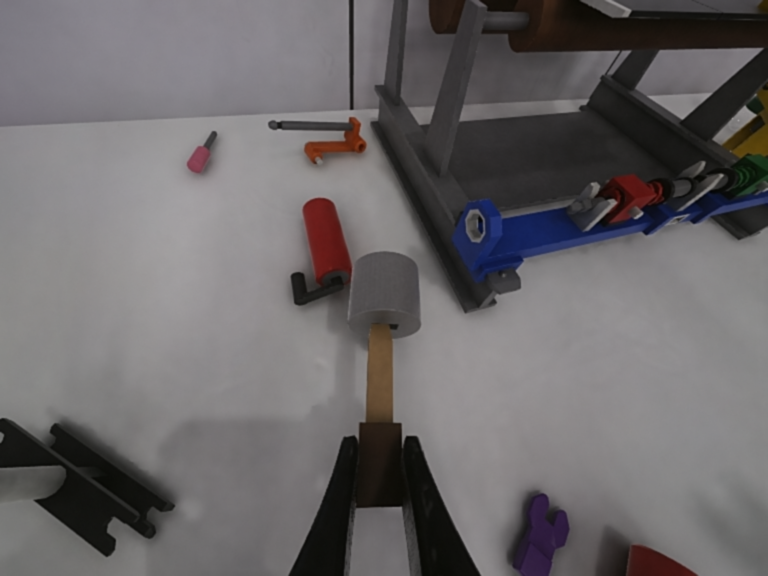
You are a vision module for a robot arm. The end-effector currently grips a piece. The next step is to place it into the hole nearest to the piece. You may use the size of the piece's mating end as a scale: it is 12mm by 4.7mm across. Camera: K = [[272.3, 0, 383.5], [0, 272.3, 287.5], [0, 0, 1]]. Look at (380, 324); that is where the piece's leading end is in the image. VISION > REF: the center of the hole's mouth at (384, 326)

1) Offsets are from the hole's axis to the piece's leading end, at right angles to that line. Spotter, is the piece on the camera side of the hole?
Yes

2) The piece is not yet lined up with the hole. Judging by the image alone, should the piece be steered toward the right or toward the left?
Toward the right

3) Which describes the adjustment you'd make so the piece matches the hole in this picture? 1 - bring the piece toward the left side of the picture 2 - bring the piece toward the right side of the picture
2

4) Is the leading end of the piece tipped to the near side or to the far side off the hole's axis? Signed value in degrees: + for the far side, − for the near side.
-5

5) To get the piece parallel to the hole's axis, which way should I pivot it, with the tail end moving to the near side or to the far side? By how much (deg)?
Near side, 5°

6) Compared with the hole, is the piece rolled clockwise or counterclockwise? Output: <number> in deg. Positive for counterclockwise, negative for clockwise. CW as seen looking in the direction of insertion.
-3

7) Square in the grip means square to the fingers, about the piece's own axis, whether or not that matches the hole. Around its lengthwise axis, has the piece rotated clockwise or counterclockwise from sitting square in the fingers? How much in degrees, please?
Clockwise, 6°
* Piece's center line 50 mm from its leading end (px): (378, 434)
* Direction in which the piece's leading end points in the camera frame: [0.01, -0.90, 0.45]
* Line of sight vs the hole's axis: 67°
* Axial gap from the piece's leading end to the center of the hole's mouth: 2.2 mm
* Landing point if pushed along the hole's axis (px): (380, 320)
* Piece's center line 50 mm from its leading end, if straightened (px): (378, 434)
